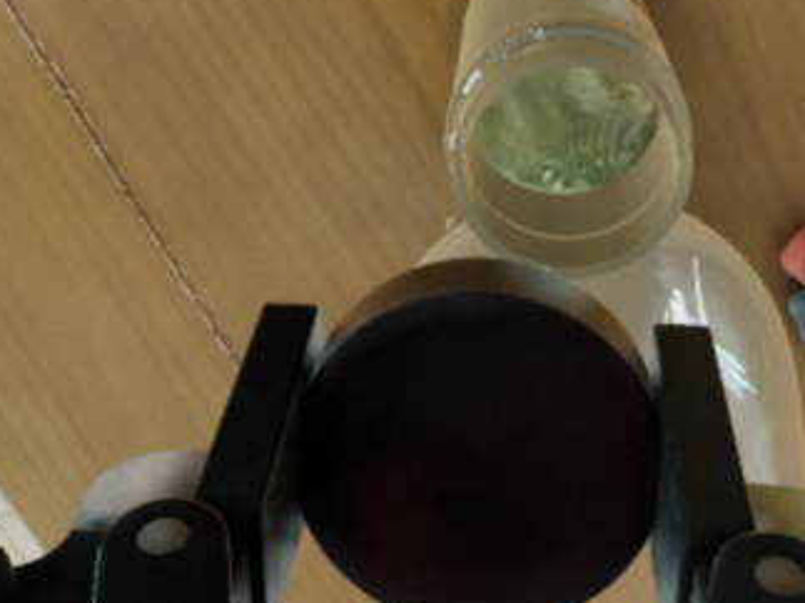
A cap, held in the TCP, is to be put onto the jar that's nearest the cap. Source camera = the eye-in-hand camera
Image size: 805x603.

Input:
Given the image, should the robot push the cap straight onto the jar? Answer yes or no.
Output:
No. Tilt the cap's rear end 6 degrees away from the camera, pivoting on its leading end. Shift the cap 13.5 mm right and 15.6 mm toward the camera. Then guide it straight on.
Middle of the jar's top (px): [570, 170]
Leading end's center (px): [480, 420]
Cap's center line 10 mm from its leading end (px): [477, 462]
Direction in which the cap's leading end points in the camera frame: [0.05, -0.24, 0.97]
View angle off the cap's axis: 29 degrees
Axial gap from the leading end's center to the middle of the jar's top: 45.2 mm
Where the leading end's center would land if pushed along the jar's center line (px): [489, 260]
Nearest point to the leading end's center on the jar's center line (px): [587, 309]
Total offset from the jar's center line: 20.6 mm
